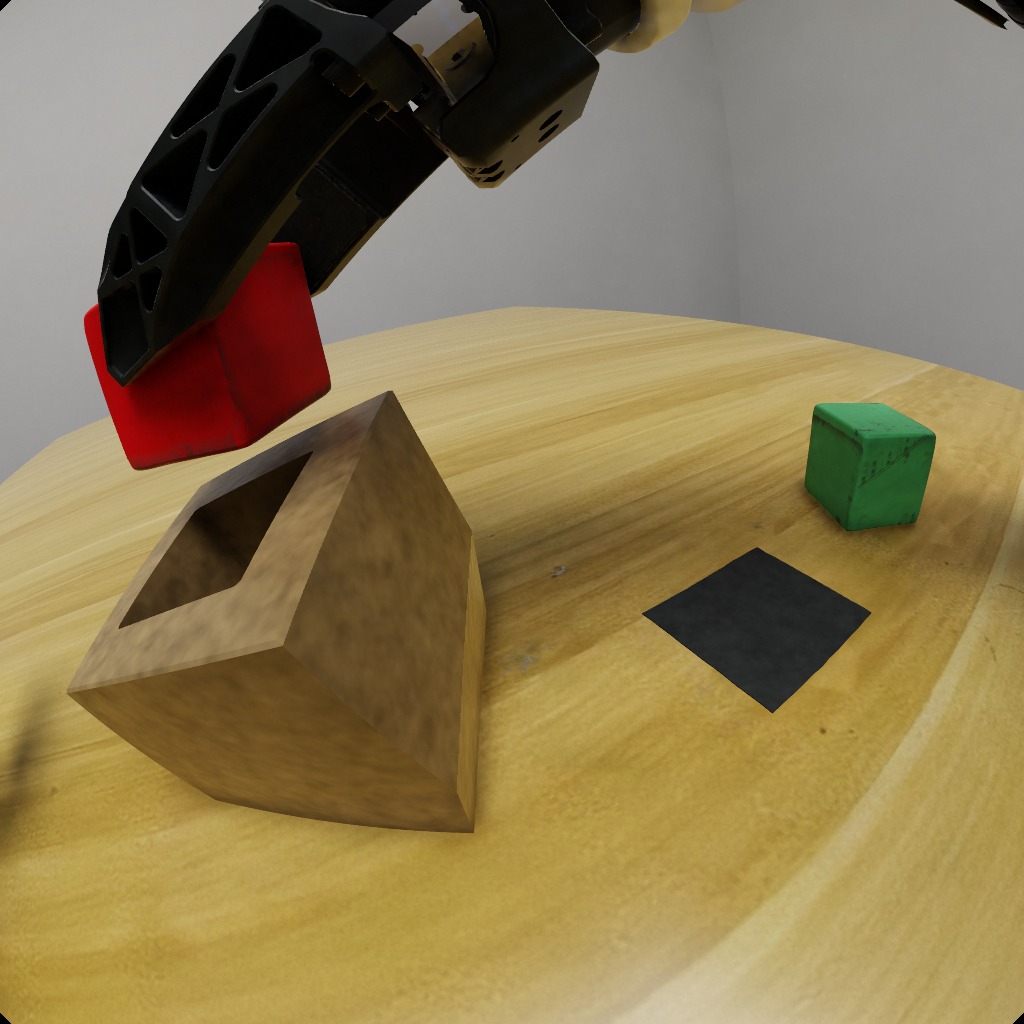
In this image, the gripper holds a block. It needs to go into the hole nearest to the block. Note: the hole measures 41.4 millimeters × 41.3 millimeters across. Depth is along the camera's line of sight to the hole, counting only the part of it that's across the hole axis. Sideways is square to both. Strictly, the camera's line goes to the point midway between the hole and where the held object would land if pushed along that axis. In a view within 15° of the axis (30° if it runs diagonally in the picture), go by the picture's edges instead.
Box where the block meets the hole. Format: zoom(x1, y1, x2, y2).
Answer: zoom(10, 290, 500, 780)
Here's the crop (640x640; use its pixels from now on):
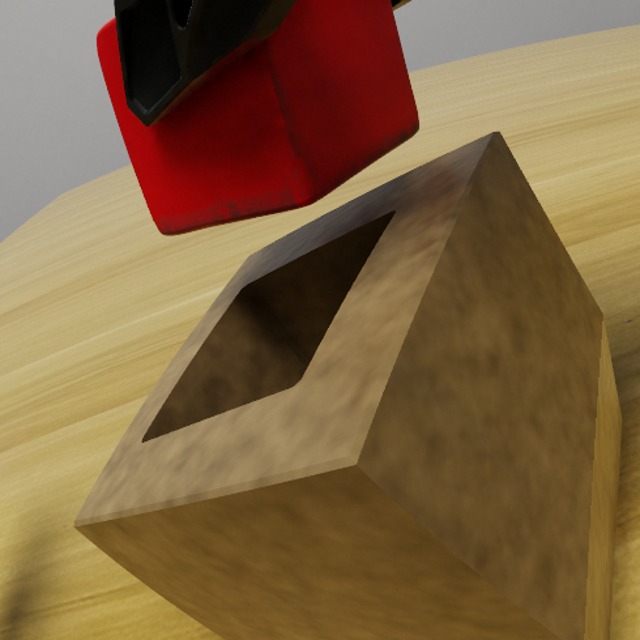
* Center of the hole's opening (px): [262, 323]
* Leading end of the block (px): [292, 182]
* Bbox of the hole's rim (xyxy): [138, 208, 398, 444]
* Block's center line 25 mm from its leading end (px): [253, 54]
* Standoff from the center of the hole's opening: 11 mm
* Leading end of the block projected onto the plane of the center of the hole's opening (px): [324, 228]
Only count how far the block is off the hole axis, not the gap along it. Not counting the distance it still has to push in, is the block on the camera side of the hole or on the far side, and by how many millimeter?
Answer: On the far side, 22 mm.
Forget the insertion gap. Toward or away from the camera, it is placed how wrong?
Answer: Too far away from the camera
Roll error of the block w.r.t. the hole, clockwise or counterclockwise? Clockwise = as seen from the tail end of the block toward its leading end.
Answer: Clockwise
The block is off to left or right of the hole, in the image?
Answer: Right
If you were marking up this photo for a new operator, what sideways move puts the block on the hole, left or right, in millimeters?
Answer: Left, 19 mm
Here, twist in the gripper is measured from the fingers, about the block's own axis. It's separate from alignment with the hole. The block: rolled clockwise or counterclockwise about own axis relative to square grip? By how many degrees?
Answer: Clockwise, 5°
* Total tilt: 15°
